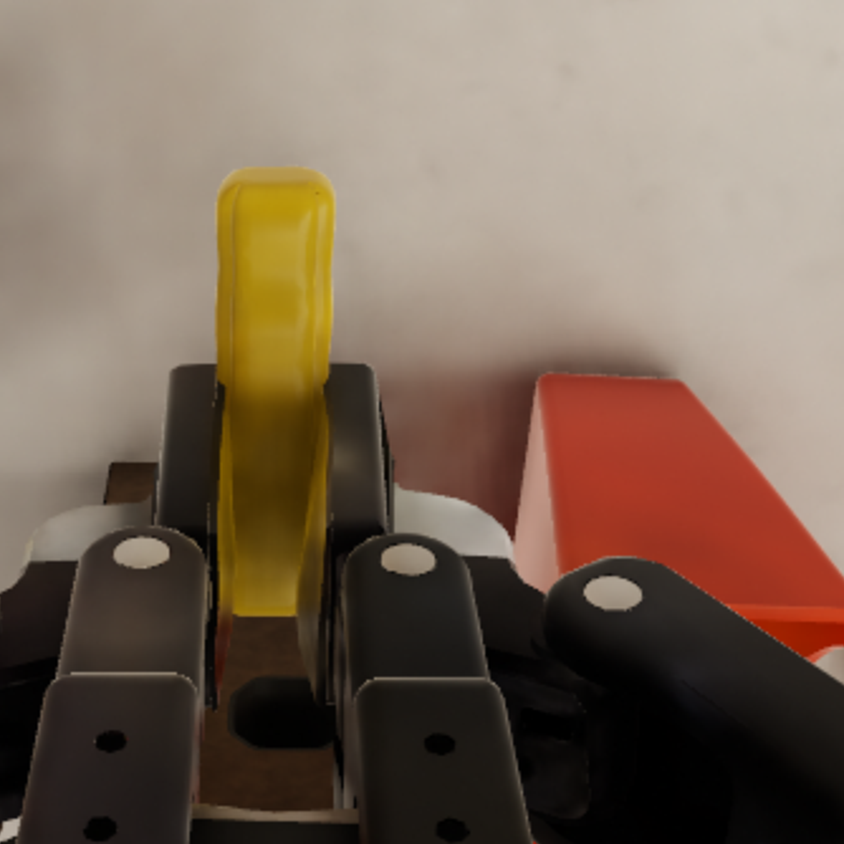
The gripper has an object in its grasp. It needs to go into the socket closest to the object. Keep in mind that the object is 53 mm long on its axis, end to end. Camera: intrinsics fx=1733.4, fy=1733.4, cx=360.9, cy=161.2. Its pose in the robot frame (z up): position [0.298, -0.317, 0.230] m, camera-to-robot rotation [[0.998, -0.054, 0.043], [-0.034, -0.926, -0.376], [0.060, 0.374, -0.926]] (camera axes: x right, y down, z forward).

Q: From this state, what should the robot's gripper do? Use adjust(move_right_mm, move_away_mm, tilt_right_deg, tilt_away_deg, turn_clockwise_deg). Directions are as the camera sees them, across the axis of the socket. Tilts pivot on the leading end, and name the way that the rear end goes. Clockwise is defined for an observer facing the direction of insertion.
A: adjust(3.1, -0.3, 1, -6, 0)

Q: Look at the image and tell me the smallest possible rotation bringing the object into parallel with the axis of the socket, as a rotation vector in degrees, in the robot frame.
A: [6, 0, -1]

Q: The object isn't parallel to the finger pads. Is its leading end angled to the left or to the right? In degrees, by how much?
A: Right, 1 degree

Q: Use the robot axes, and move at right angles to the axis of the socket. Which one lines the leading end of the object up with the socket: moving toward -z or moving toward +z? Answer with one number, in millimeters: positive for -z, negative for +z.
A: -0.4
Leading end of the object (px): (267, 599)
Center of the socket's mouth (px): (289, 712)
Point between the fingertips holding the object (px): (269, 440)
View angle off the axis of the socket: 51 degrees
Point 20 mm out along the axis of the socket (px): (295, 576)
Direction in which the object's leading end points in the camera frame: [-0.03, 0.96, 0.28]
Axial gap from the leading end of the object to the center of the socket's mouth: 16.4 mm
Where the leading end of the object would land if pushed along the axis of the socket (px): (264, 710)
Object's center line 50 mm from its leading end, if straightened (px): (280, 216)
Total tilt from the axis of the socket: 6 degrees
